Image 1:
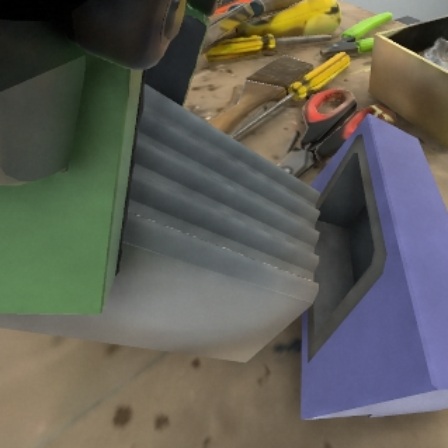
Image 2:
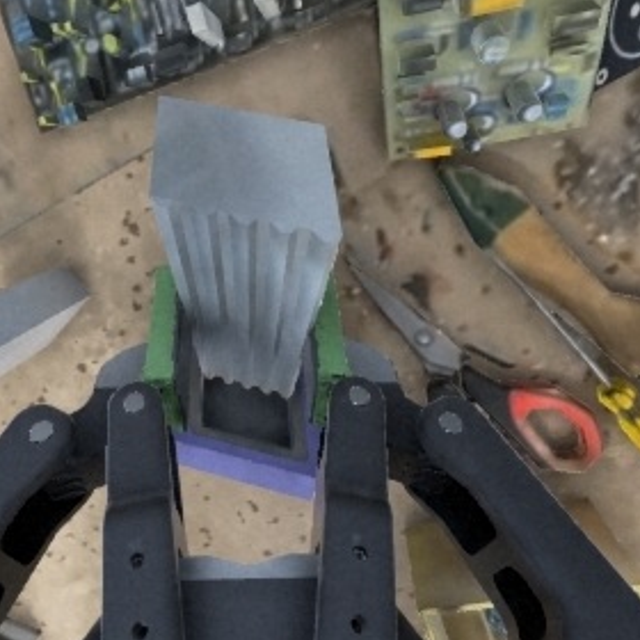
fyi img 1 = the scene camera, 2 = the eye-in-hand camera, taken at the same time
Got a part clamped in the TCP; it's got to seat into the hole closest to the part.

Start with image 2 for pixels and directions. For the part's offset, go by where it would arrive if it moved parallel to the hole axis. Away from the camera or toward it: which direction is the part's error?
Away from the camera.
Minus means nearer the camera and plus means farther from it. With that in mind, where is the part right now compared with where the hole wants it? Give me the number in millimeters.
+15.9 mm
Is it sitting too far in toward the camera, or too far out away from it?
Too far out away from it
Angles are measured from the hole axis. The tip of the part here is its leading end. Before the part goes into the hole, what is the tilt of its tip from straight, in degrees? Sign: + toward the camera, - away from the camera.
-14°
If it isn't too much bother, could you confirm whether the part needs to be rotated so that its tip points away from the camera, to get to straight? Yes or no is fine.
No
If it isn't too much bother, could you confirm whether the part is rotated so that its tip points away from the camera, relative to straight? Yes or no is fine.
Yes
